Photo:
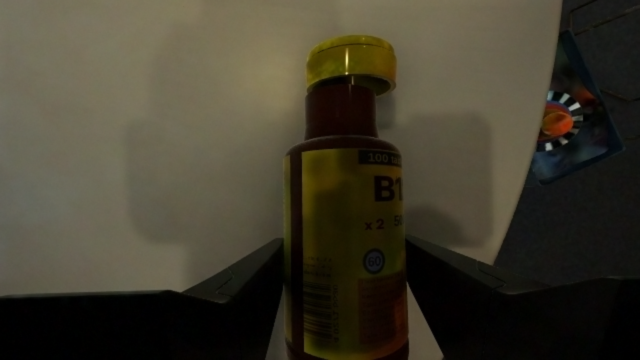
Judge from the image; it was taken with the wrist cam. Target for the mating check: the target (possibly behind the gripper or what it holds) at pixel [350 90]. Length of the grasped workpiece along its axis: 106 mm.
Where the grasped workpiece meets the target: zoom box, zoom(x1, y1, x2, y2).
zoom(130, 0, 490, 360)
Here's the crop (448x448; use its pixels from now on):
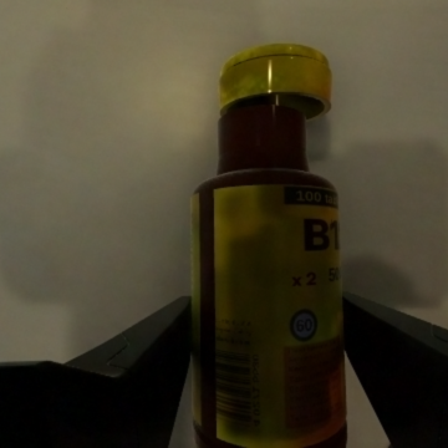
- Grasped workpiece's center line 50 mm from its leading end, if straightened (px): (264, 264)
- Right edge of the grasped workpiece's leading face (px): (306, 121)
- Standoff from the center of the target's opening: 5.0 mm
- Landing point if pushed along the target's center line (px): (261, 110)
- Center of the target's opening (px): (274, 112)
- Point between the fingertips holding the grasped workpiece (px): (261, 309)
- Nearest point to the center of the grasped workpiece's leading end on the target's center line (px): (274, 126)
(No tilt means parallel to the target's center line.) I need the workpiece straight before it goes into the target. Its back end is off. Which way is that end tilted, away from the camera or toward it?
Toward the camera.
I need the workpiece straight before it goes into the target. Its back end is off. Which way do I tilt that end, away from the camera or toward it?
Away from the camera.
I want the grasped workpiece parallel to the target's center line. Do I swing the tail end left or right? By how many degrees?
0 deg
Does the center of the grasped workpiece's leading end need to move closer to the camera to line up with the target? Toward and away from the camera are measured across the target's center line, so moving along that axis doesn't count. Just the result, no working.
No
